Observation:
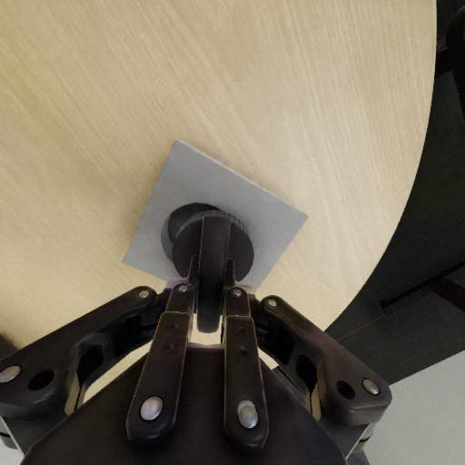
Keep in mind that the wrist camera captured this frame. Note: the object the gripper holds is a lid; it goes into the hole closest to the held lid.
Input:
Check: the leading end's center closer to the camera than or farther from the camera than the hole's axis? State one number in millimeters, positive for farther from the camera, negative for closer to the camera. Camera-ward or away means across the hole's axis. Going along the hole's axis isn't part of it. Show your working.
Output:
Leading end at (214, 245), hole at (199, 240)
Gap along the axis ≈ 5.0 mm
Pushed straight in, it lands at (214, 243)
Its miss has a component of 0.6 px farther from the camera
Scale that way ≈ 0.98 px/mm
Offset = 0.6 / 0.98 = 0.6 mm
Final answer: 0.6
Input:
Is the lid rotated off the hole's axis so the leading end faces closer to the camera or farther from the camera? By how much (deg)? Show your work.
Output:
Leading end at (214, 245)
50 mm back along its center line: (211, 278)
If it were straight, that would be at (211, 276)
The difference has a component of 1.9 px farther from the camera
At about 1.25 px/mm, that's 1.9 / 1.25 = 1.5 mm
Its back end leans asin(1.5 / 50) = 2° that way, so its leading end points closer to the camera
Final answer: 2 degrees closer
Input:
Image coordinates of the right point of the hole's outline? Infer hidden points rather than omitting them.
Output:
(237, 247)
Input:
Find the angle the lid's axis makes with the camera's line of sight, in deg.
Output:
26
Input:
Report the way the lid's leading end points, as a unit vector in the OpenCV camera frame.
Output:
[-0.05, -0.39, 0.92]
